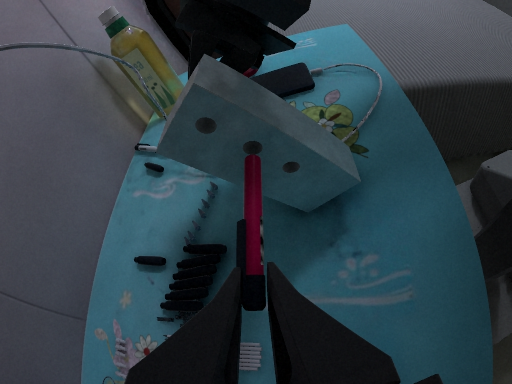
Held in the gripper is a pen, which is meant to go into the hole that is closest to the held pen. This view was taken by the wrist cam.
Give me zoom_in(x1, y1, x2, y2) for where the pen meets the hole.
zoom_in(190, 100, 310, 220)
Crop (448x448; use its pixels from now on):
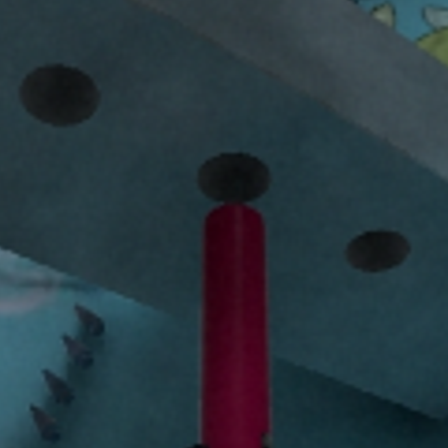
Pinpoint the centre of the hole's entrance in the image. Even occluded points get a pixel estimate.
(233, 179)
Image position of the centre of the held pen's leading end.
(233, 220)
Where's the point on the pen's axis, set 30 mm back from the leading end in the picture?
(235, 394)
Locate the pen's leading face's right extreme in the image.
(265, 220)
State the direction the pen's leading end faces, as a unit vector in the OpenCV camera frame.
[-0.01, -0.89, 0.45]
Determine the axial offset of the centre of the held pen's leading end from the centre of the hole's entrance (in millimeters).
13 mm
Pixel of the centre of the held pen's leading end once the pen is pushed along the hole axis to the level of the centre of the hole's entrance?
(232, 163)
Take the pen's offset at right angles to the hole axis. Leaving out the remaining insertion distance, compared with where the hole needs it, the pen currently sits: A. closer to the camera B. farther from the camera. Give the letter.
A
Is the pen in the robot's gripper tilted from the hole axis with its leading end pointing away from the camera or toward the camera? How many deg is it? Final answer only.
Toward, 7 deg
